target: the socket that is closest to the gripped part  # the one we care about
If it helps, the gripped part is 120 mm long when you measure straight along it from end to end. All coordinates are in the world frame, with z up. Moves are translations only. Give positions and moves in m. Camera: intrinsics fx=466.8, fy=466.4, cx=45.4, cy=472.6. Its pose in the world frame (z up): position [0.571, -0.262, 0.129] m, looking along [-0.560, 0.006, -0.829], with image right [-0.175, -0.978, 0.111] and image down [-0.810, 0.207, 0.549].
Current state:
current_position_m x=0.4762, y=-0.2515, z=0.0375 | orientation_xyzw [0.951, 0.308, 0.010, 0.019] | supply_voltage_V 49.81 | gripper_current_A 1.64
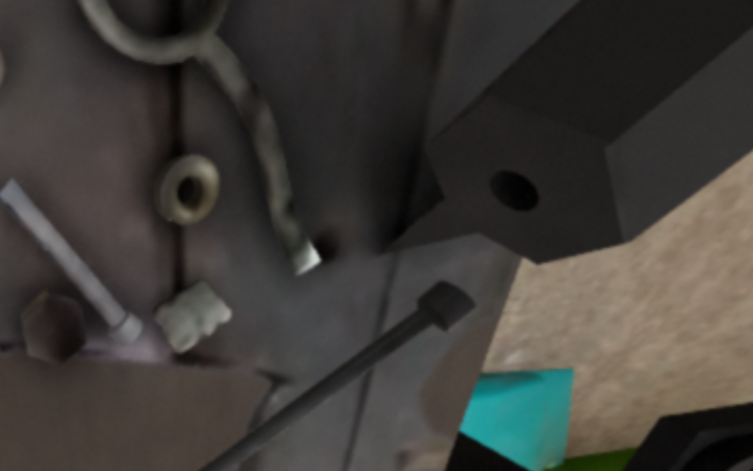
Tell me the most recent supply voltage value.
49.81 V

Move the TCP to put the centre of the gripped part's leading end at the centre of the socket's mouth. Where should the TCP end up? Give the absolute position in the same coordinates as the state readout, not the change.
x=0.4891, y=-0.2623, z=0.0309
